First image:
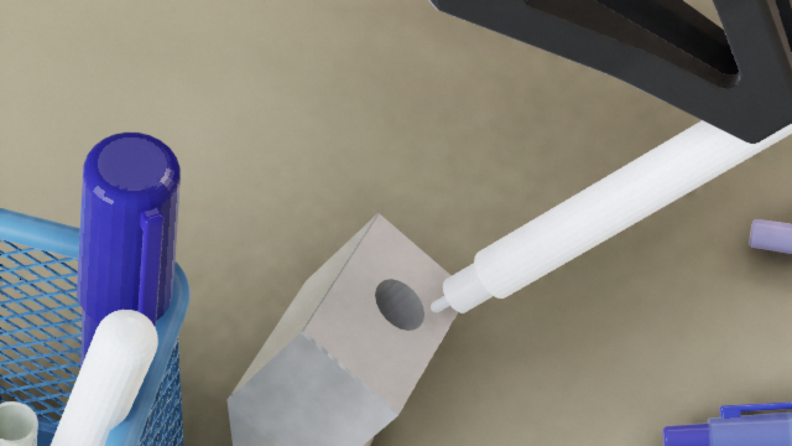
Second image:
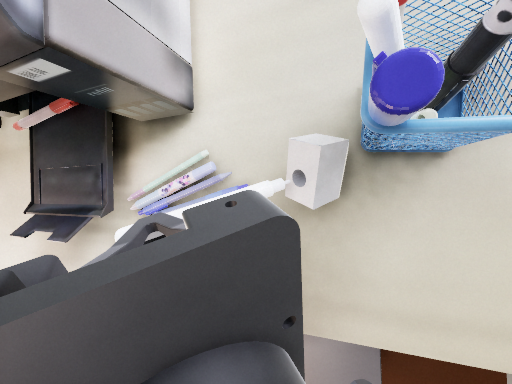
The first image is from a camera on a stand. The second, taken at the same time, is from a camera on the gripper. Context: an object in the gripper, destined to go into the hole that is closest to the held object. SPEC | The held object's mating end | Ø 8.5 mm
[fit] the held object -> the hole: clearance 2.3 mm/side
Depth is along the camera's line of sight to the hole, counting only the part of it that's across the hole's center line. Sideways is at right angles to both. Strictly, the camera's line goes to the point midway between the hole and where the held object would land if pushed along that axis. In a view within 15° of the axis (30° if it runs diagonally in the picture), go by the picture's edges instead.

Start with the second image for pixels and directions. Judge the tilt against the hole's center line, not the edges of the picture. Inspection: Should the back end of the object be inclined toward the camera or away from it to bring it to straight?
The back end should be inclined 14° toward the camera.
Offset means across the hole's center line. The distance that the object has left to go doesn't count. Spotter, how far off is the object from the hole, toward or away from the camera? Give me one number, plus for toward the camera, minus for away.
-7.4 mm
